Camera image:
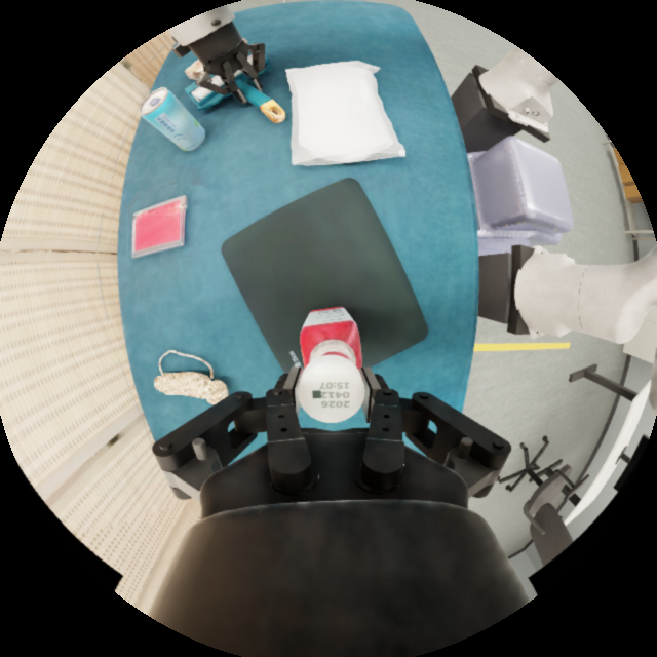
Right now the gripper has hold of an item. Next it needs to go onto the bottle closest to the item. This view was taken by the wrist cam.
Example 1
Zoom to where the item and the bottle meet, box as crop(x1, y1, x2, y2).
crop(290, 330, 400, 440)
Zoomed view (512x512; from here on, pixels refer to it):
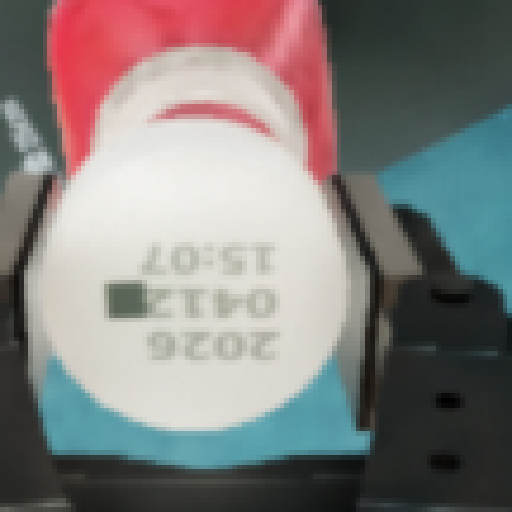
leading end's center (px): x=192, y=254
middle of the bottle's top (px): x=203, y=184
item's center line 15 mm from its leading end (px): x=194, y=294
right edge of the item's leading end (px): x=334, y=244
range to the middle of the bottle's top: 18.6 cm
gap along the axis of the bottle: 34 mm
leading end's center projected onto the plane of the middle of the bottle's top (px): x=188, y=169
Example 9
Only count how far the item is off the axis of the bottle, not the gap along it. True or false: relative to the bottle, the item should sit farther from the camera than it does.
True
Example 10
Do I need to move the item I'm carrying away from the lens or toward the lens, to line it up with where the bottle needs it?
I need to move it away from the lens.
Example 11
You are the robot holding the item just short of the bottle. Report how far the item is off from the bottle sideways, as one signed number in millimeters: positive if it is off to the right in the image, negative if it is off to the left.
-2 mm
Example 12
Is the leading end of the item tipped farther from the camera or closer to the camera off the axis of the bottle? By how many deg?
farther, 5 degrees
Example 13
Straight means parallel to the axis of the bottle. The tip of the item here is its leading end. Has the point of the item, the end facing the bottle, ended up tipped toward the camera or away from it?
Away from it
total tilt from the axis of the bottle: 5 degrees
